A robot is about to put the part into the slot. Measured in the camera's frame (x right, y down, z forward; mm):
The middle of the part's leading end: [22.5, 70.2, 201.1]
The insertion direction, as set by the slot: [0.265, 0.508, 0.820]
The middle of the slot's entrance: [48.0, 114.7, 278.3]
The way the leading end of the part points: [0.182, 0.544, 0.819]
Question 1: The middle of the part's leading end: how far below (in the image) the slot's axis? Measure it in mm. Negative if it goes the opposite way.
+2.9
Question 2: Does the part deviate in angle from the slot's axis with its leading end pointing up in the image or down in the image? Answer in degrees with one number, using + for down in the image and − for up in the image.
+2
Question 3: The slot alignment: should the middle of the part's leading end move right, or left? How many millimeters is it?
Right, 1.0 mm
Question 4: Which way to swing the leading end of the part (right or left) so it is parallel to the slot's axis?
Right
